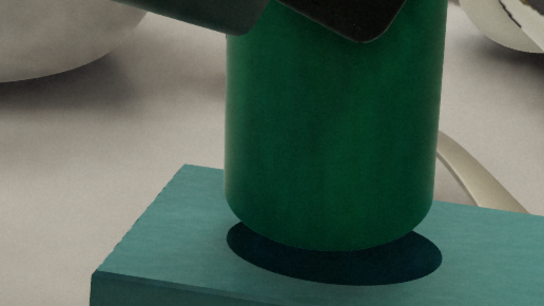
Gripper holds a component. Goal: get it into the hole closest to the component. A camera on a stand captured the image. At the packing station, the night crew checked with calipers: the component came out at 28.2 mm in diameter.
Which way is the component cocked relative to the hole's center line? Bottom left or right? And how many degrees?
2° right
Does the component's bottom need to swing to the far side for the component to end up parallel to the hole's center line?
No
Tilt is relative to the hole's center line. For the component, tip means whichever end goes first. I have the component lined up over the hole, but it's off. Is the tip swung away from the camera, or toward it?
Away from the camera.
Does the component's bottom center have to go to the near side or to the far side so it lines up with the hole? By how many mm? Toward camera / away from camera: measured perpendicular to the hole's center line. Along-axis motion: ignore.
2 mm to the near side
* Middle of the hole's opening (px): [334, 246]
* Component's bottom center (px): [328, 192]
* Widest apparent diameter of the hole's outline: 216 px
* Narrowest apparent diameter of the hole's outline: 71 px
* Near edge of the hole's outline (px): [330, 284]
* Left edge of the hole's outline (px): [226, 235]
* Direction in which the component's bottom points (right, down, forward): [0.00, 0.84, 0.54]
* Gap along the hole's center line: 7 mm
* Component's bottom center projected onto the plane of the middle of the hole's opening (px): [323, 239]
